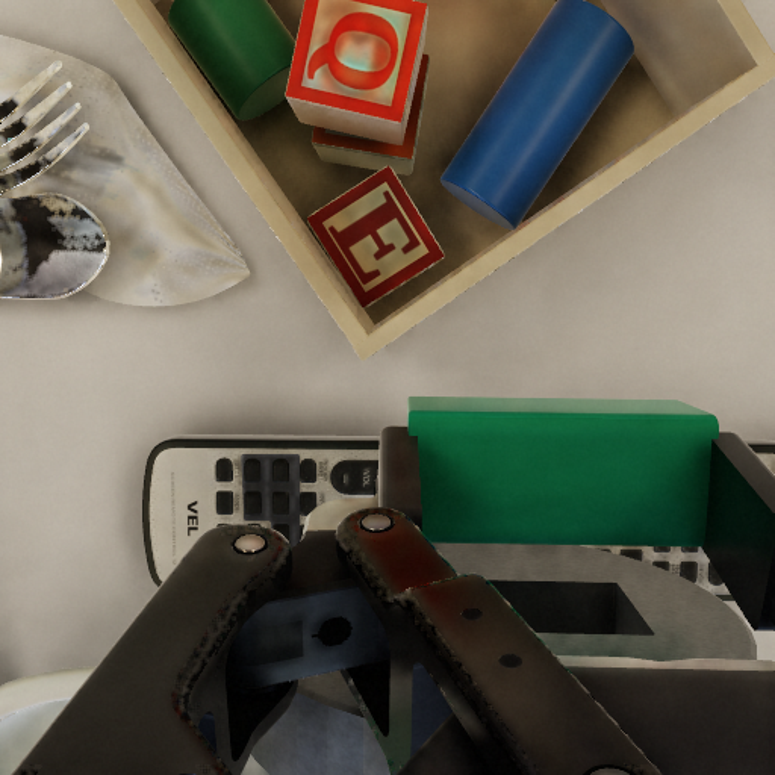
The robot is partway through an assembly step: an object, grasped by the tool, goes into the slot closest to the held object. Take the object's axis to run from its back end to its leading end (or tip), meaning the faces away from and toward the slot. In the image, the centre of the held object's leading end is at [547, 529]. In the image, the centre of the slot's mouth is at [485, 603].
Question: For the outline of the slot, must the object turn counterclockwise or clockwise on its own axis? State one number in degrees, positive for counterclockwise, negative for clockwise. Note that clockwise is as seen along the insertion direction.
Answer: -1
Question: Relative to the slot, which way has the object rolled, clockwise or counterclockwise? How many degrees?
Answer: counterclockwise, 1 degree
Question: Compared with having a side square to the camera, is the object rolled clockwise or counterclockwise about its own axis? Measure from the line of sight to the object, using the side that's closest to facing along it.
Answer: counterclockwise
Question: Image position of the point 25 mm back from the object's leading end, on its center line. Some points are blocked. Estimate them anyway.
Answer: [551, 413]
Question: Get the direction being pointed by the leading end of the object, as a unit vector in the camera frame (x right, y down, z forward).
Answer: [-0.01, 0.99, 0.12]
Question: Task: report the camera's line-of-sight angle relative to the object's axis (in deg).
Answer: 74 degrees
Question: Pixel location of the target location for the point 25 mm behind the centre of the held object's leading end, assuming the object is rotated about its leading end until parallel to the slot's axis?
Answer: [551, 412]
